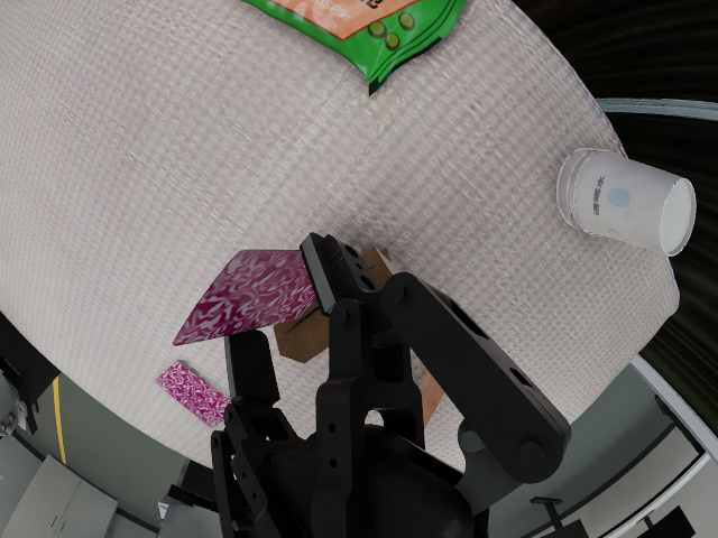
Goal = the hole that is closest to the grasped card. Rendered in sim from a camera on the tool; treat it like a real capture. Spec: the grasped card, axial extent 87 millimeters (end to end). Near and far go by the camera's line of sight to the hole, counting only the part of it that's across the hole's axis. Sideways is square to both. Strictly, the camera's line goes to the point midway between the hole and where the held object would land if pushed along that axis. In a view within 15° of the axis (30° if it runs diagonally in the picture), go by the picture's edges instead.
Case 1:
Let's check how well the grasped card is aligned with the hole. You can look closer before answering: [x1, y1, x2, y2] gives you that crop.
[100, 40, 450, 390]
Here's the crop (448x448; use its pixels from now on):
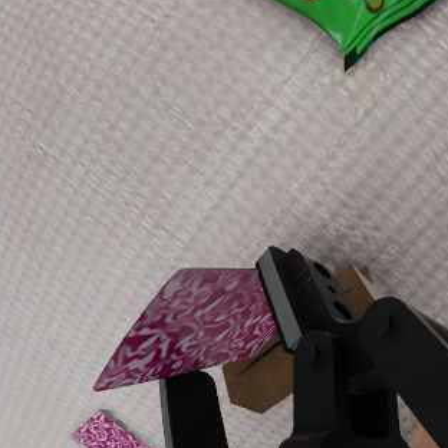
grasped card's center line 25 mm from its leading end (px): [258, 320]
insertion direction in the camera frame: [0.53, 0.44, 0.73]
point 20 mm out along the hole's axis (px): [262, 316]
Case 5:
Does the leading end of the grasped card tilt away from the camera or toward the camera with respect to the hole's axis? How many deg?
21.3 degrees away
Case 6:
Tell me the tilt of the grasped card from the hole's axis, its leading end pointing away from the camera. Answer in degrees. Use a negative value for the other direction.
+21.3
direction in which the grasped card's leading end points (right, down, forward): [0.42, -0.02, 0.91]
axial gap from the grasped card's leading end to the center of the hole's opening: 10.0 mm
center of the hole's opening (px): [290, 334]
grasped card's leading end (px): [292, 316]
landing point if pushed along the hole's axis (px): [305, 324]
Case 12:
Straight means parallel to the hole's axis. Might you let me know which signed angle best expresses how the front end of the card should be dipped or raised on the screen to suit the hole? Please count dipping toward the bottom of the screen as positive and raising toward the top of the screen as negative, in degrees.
+20.7°
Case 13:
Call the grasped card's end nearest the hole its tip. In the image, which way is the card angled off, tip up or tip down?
Tip up
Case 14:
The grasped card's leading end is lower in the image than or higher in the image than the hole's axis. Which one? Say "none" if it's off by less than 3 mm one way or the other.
higher
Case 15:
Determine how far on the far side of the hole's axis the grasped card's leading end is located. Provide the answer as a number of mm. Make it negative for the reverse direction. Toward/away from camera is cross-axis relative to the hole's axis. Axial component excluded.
-4.8
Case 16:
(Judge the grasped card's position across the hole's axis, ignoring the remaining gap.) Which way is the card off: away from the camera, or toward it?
toward
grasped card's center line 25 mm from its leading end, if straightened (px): [254, 290]
